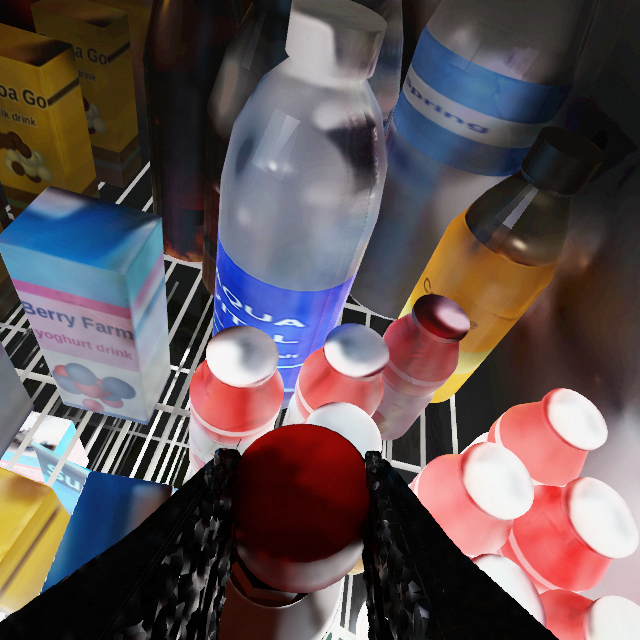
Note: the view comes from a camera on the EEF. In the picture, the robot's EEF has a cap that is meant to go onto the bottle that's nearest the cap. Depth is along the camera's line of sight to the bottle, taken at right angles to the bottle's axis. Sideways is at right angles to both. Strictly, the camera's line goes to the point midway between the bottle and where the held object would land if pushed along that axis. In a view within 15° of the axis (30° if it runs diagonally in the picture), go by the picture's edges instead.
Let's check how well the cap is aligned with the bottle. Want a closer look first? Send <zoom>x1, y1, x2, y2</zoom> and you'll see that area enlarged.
<zoom>170, 390, 410, 630</zoom>
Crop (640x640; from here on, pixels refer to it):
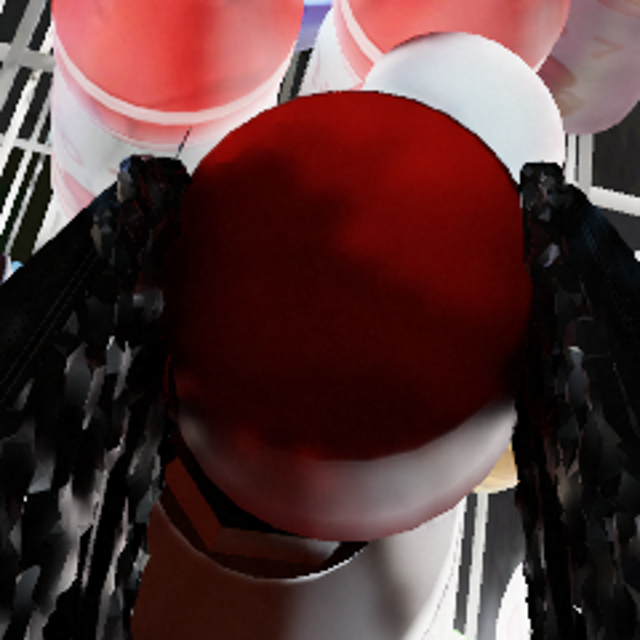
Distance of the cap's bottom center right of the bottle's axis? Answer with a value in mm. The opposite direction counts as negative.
1.8
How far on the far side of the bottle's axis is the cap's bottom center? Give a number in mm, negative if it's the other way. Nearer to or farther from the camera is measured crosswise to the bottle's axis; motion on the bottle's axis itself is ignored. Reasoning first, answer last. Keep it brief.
Bottom at [350, 334], bottle at [300, 377]
Gap along the axis ≈ 5.2 mm
Pushed straight on, it lands at [339, 352]
Its miss has a component of 42.7 px away from the camera
Scale that way ≈ 11.88 px/mm
Offset = 42.7 / 11.88 = 3.6 mm
Answer: 3.6
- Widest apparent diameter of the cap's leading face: 377 px
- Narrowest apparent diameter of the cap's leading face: 365 px
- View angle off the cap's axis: 21 degrees
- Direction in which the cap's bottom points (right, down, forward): [-0.03, 0.71, 0.71]
